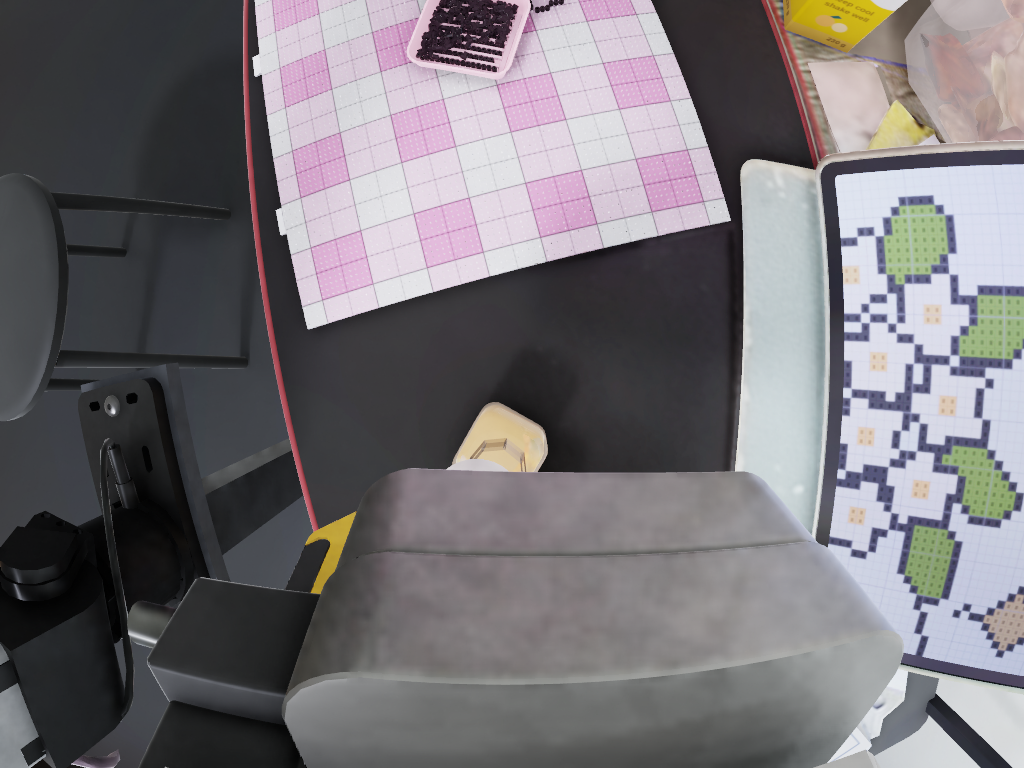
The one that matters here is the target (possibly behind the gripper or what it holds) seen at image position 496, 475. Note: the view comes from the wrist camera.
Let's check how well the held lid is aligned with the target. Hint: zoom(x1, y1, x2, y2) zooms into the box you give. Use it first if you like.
zoom(410, 420, 570, 580)
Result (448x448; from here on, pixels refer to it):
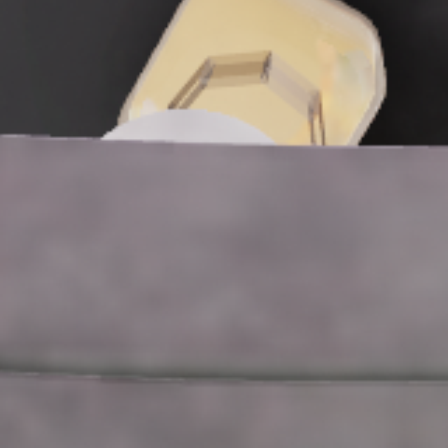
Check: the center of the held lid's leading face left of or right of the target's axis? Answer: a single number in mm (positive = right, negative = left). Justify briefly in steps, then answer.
Leading end at [185, 235], target at [241, 154]
Gap along the axis ≈ 36.4 mm
Pushed straight on, it lands at [213, 146]
Its miss has a component of 29.3 px left
Scale that way ≈ 7.55 px/mm
Offset = 29.3 / 7.55 = 3.9 mm
Answer: -3.9
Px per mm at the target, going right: 7.6
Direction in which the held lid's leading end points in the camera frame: [-0.12, -0.06, 0.99]
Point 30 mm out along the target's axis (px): [223, 226]
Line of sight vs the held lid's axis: 17 degrees
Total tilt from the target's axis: 9 degrees
